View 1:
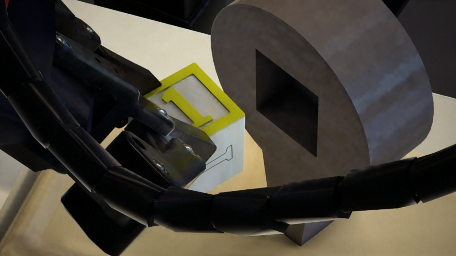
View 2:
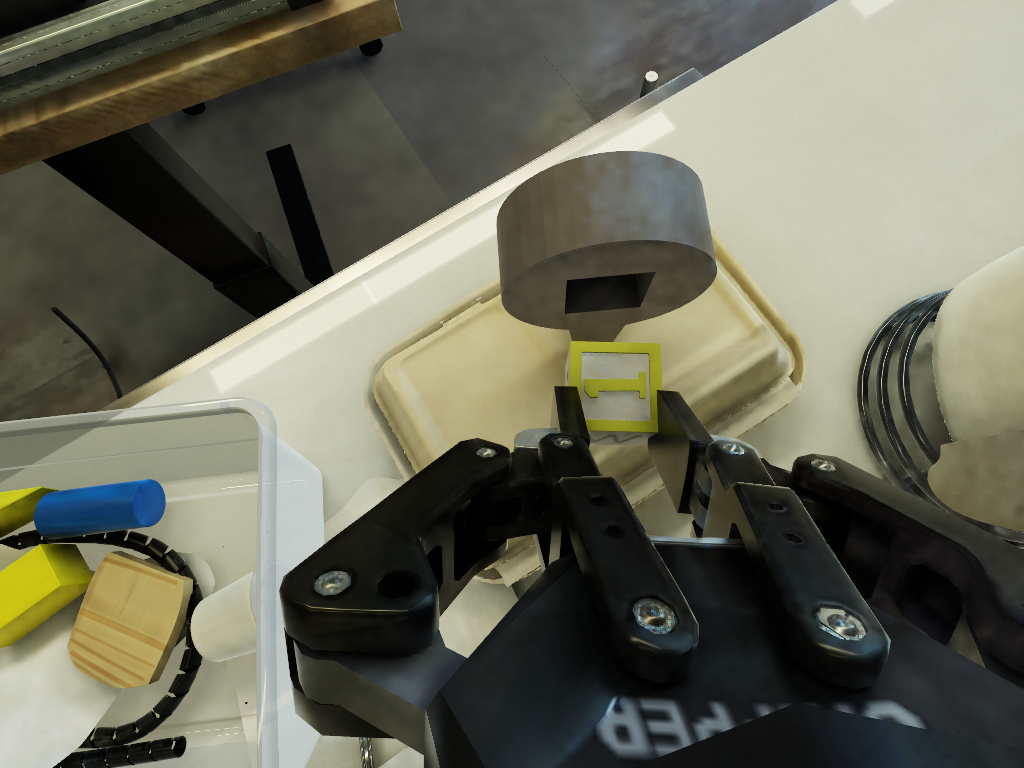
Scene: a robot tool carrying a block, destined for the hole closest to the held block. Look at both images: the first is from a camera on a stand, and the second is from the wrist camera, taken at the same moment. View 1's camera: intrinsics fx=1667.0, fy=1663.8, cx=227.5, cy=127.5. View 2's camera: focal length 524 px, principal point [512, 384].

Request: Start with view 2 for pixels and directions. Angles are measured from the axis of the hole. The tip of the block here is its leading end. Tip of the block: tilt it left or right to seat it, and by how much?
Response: Left by 6°
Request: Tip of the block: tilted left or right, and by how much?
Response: Right by 6°
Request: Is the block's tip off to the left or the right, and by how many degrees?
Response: The right, 6°
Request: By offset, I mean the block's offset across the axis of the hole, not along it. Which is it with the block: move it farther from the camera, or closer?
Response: Move it farther from the camera, 13 mm.
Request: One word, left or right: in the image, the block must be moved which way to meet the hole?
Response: right
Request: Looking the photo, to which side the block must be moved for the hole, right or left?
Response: Right
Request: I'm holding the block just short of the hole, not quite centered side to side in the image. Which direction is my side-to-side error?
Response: Leftward.
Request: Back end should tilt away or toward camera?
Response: away
